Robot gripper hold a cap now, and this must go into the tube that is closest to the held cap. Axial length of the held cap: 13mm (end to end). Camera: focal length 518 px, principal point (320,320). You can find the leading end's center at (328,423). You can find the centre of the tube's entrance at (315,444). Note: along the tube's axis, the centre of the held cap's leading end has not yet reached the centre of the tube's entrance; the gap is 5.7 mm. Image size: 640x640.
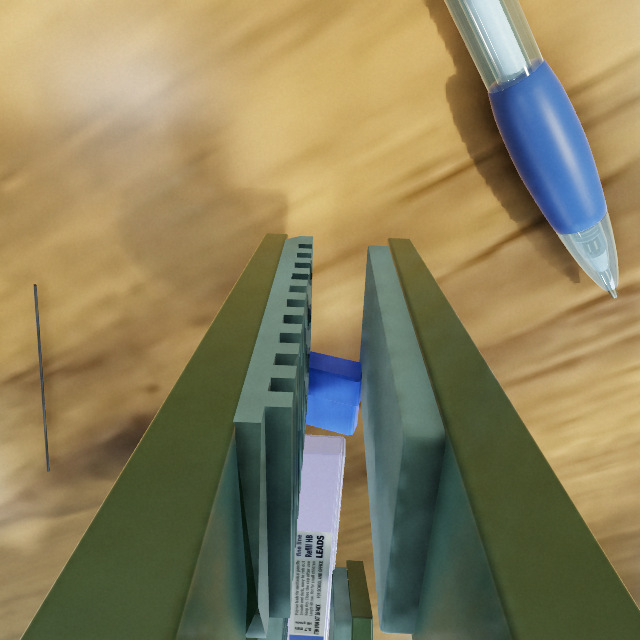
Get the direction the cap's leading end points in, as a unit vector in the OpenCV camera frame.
[-0.03, 0.84, 0.54]

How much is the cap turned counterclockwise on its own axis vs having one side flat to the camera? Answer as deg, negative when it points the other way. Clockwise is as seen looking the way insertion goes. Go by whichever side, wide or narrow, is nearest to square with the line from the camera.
-17

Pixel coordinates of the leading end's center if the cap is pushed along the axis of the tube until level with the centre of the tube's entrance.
(327,447)

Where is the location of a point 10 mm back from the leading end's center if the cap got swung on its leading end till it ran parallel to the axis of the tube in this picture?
(331,377)

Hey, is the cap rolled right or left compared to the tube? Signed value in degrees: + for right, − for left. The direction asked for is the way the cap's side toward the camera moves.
-17

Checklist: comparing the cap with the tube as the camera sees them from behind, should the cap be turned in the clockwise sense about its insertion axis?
No

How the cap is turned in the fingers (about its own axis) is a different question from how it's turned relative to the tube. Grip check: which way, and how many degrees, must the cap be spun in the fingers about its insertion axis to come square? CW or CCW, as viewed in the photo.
CCW 18°

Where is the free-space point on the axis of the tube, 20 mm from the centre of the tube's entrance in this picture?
(319,353)
